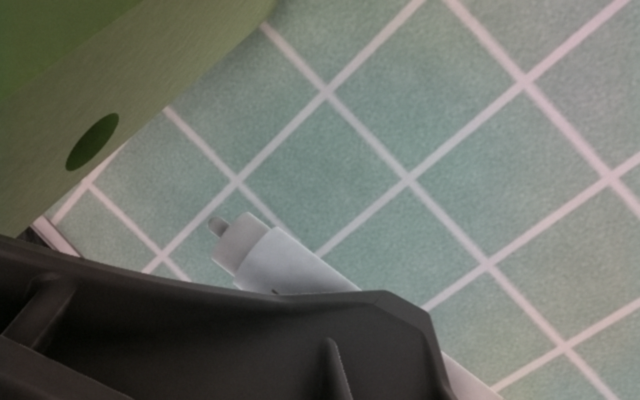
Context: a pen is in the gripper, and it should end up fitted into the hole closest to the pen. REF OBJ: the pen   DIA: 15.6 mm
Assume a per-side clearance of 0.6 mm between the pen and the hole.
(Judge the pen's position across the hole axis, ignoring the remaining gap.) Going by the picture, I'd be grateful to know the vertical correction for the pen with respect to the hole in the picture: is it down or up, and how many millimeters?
Down, 3 mm
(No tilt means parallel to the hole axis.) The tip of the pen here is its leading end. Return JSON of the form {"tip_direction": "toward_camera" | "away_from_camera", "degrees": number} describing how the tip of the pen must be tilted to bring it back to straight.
{"tip_direction": "toward_camera", "degrees": 10.7}
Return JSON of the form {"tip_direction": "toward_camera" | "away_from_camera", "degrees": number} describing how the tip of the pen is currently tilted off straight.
{"tip_direction": "away_from_camera", "degrees": 10.7}
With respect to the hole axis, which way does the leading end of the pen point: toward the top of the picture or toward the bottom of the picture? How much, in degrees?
Down, 1.2°
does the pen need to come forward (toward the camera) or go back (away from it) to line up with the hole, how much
back, 2 mm
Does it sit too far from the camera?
No.
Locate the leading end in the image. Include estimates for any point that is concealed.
[209, 219]
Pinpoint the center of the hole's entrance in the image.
[92, 142]
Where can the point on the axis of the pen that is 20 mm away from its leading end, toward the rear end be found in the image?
[280, 274]
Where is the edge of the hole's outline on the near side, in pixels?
[83, 134]
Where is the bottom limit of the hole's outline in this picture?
[67, 171]
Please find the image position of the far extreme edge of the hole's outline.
[101, 148]
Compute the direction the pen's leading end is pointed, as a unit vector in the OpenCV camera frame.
[-0.79, -0.58, 0.17]
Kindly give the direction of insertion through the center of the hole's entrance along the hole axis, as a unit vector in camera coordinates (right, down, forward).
[-0.78, -0.63, -0.02]
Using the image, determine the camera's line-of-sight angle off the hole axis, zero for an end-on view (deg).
73.0°
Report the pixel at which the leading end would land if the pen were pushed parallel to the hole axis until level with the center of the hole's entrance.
[99, 130]
